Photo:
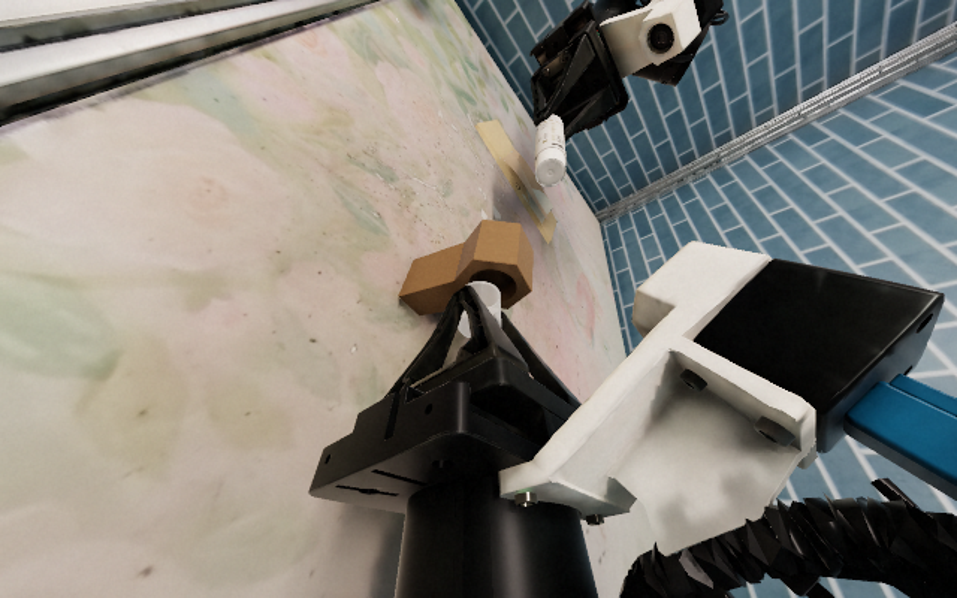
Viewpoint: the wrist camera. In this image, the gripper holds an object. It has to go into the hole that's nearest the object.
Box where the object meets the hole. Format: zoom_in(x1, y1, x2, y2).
zoom_in(410, 200, 560, 350)
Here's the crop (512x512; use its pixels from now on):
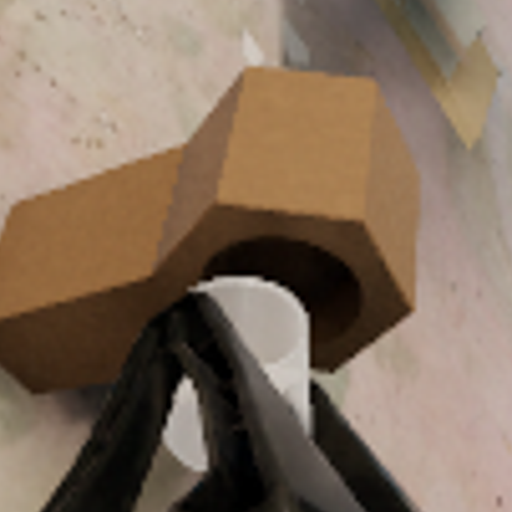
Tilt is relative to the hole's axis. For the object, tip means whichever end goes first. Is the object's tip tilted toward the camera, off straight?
No.
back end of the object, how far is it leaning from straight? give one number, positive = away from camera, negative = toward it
-6°
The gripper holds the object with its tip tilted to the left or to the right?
The tip is tilted to the left.
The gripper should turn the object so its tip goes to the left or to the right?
So the tip goes to the right.
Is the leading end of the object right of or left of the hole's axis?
left
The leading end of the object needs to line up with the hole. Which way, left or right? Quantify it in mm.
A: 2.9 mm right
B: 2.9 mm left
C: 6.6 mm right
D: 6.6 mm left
C
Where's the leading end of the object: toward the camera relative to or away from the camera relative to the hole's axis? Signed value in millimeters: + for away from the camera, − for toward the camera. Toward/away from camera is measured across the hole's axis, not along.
+2.2
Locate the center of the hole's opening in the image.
[280, 296]
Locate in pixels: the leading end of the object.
[238, 327]
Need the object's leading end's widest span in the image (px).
137 px
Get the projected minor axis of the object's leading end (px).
97 px
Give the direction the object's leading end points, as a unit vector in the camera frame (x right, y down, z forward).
[0.02, -0.72, 0.70]
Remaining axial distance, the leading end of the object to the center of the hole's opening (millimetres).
7.4 mm
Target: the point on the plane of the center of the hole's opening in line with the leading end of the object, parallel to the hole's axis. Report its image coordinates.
[244, 297]
